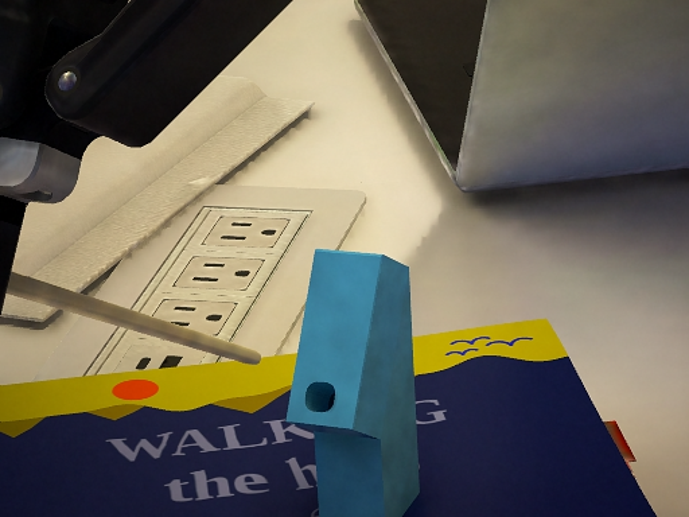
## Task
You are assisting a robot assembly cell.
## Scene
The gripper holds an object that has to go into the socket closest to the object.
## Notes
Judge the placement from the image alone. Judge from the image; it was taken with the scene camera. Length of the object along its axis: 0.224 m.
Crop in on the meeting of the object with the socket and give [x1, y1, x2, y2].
[210, 300, 390, 480]
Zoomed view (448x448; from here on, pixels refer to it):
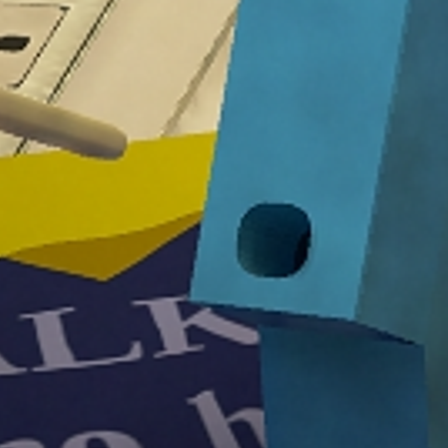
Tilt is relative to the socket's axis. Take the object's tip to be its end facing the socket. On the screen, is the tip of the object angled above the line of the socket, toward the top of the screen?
Yes
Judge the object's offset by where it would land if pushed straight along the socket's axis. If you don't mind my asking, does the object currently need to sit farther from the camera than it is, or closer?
closer
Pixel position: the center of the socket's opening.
(273, 240)
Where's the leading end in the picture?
(114, 144)
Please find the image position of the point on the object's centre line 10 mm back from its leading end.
(65, 129)
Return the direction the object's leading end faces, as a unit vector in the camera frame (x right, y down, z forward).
[0.46, 0.18, 0.87]
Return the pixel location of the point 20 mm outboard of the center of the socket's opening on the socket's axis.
(184, 207)
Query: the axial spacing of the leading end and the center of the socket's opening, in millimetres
26
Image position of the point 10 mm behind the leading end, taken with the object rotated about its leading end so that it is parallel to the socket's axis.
(67, 127)
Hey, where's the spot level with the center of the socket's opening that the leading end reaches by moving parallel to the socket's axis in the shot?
(231, 188)
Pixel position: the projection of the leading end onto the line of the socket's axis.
(156, 197)
